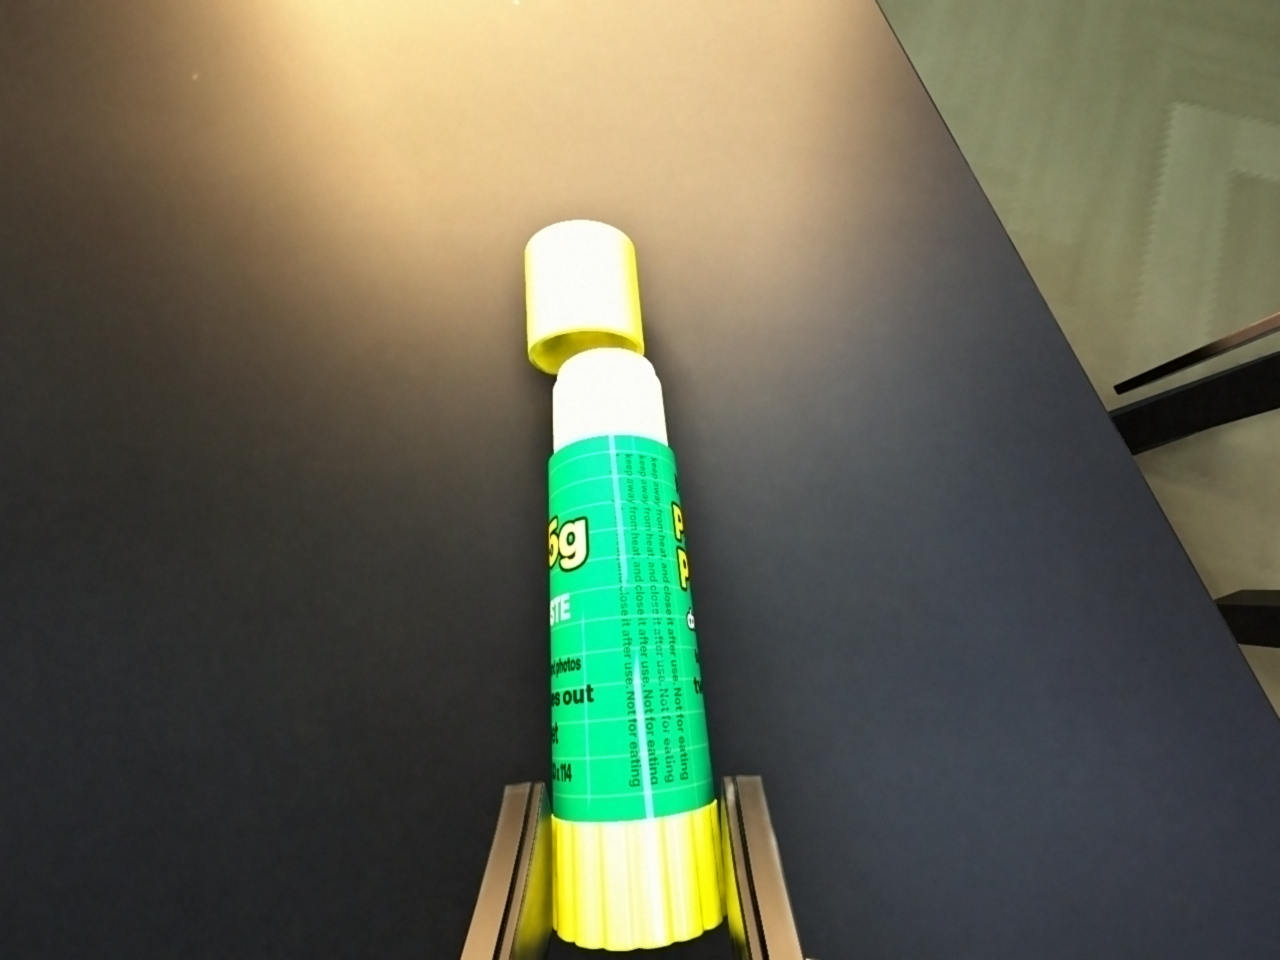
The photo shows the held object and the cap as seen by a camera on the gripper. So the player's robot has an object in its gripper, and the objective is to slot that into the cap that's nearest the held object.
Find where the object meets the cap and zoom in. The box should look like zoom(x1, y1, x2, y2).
zoom(290, 230, 950, 890)
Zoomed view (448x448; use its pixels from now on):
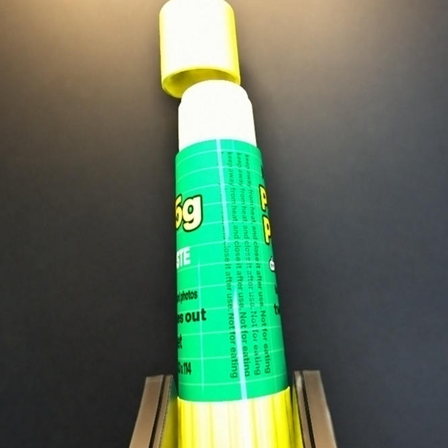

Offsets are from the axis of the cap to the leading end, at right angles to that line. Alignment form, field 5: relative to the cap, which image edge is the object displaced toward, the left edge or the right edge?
Right edge

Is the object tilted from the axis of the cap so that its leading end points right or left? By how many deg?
Right, 1 degree

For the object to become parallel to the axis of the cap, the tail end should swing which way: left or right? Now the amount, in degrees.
Right, 1 degree

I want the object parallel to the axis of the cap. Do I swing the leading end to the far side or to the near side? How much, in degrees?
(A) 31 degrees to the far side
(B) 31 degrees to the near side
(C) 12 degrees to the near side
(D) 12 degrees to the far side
C

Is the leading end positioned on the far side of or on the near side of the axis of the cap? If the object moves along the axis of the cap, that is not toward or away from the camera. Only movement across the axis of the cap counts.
Near side

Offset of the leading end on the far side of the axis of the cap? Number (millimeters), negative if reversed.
-3.3
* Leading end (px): (214, 99)
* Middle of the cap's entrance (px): (201, 85)
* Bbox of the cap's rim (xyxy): [165, 68, 236, 99]
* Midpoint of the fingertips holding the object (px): (234, 397)
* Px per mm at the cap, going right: 2.6
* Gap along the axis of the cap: 7.5 mm
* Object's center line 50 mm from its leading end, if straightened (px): (224, 235)
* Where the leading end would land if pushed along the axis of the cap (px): (213, 81)
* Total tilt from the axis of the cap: 12 degrees
